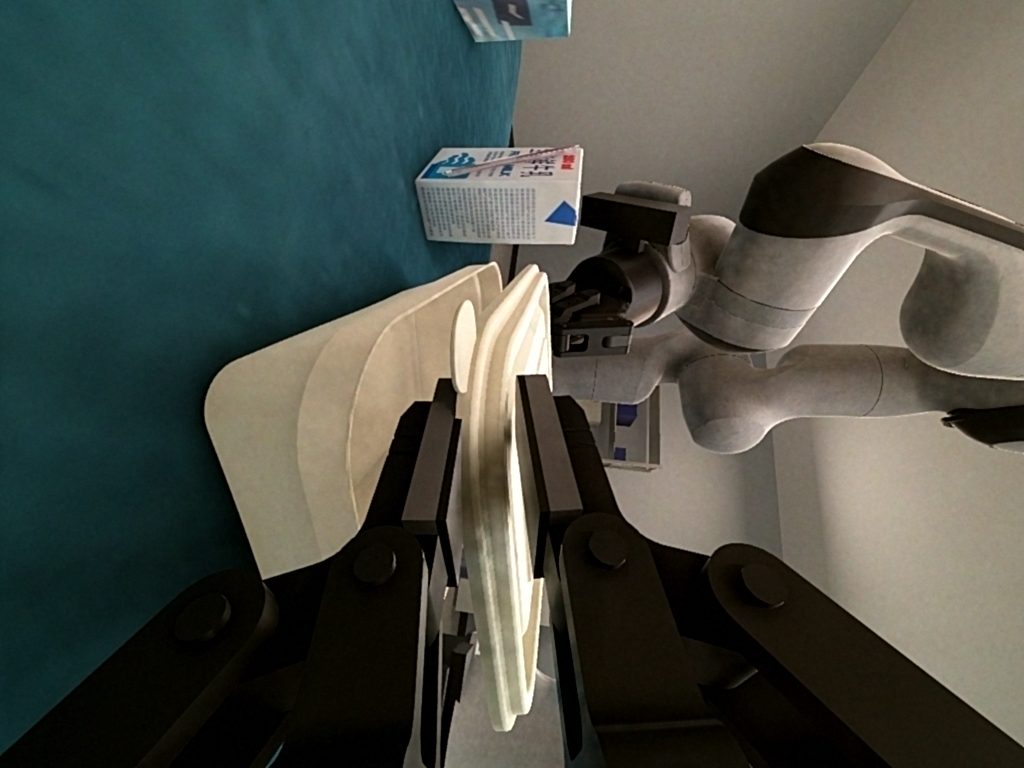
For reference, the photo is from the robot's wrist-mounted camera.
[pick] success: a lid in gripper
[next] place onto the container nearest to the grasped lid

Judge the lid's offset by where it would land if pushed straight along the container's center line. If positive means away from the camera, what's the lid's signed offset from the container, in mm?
-7.8 mm
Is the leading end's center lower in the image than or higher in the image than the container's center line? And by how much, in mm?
lower, 0.4 mm
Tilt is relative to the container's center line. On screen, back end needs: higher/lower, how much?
Lower, 5°
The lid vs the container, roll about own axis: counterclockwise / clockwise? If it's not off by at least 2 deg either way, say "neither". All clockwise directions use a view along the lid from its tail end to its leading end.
clockwise
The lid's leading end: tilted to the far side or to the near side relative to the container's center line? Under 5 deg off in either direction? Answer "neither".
neither
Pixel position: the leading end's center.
(522, 425)
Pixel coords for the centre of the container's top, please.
(466, 419)
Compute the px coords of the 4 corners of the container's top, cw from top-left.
(319, 356), (502, 254), (501, 433), (397, 730)
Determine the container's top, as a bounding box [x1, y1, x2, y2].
[319, 254, 502, 730]
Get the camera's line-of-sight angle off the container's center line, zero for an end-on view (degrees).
76 deg
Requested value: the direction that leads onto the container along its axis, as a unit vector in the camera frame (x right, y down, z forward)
[-0.99, -0.08, 0.14]
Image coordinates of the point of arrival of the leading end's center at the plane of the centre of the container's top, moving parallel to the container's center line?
(462, 419)
